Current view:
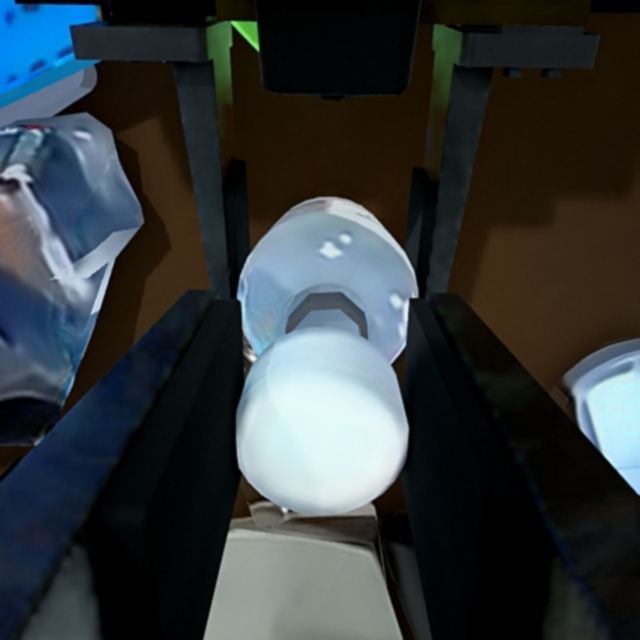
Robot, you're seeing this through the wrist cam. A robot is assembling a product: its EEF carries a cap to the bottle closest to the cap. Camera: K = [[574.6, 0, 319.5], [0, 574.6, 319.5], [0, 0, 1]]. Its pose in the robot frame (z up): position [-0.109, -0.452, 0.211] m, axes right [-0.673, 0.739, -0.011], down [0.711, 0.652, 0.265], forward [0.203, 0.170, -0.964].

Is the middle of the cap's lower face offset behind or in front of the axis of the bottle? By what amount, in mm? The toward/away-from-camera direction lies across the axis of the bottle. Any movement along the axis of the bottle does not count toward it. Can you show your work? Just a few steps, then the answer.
Leading end at (321, 399), bottle at (327, 343)
Gap along the axis ≈ 32.0 mm
Pushed straight on, it lands at (323, 334)
Its miss has a component of 9.0 px toward the viewer
Scale that way ≈ 4.9 px/mm
Offset = 9.0 / 4.9 = 1.8 mm
So: in front, 1.8 mm

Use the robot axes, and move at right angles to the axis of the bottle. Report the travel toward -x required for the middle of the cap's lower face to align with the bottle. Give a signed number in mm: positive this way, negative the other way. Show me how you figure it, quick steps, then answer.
Move to the right ≈ 0.8 mm, along [-0.67, 0.74, 0.00]
Move away from the viewer ≈ 1.8 mm, along [0.74, 0.67, 0.00]
x: 0.8 × -0.67 + 1.8 × 0.74 = 0.8 mm
So: -0.8

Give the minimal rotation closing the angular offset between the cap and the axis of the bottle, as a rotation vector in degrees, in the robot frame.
[3, -4, 0]

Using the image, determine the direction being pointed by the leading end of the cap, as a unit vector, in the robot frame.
[-0.06, -0.05, -1.00]

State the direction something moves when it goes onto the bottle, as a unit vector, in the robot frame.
[0.00, 0.00, -1.00]

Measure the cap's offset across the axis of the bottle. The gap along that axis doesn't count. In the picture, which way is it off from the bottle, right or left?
left

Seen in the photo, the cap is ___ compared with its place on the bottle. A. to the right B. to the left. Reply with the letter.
B

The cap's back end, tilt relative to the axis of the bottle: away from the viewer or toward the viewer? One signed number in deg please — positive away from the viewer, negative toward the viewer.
5

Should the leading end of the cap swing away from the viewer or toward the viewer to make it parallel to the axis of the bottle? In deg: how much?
away, 5°
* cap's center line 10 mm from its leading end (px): (320, 436)
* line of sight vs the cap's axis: 28°
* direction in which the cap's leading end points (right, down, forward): [0.02, -0.34, 0.94]
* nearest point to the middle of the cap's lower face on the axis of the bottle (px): (327, 411)
